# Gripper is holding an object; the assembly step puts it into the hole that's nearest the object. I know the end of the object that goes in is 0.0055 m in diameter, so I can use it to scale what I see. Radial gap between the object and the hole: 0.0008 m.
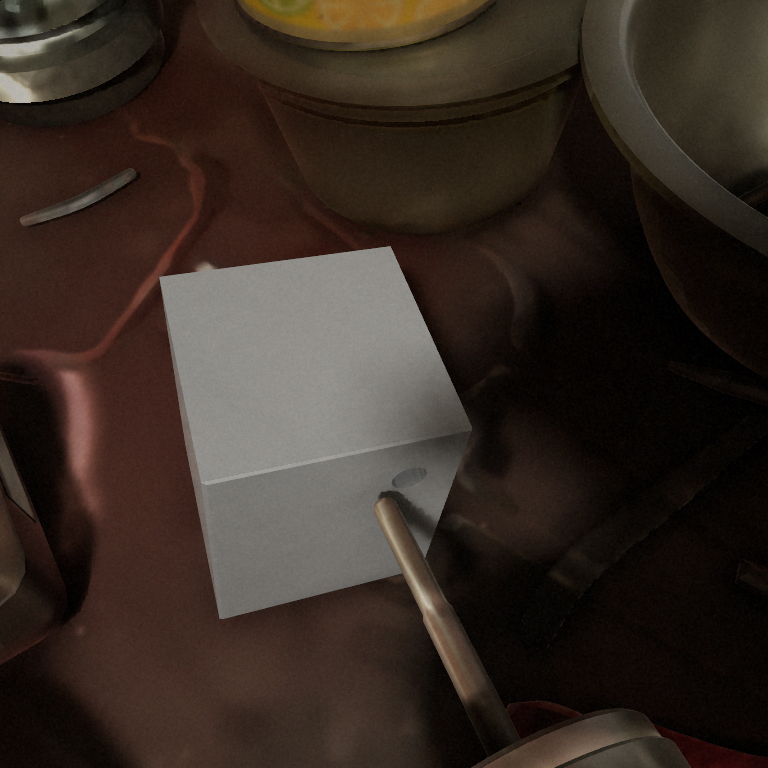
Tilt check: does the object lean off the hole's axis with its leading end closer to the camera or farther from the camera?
Farther

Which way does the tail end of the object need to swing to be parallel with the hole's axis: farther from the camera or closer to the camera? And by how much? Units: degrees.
Farther, 8°

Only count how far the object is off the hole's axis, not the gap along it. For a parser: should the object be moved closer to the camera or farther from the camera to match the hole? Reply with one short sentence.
It should be moved farther from the camera.

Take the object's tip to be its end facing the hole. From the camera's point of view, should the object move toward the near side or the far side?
Toward the far side.

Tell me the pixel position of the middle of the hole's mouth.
(409, 477)

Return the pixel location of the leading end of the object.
(383, 503)

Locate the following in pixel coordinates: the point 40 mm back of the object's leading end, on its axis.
(478, 695)

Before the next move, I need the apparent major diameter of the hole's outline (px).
37 px

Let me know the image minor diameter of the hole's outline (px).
17 px

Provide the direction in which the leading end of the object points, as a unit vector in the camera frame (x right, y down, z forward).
[-0.38, -0.65, 0.66]

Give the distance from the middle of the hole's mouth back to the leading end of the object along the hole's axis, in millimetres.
4.3 mm

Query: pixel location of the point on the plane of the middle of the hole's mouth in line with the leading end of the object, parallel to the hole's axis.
(376, 484)

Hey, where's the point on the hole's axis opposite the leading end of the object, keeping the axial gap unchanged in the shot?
(416, 496)

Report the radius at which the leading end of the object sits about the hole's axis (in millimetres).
6.8 mm
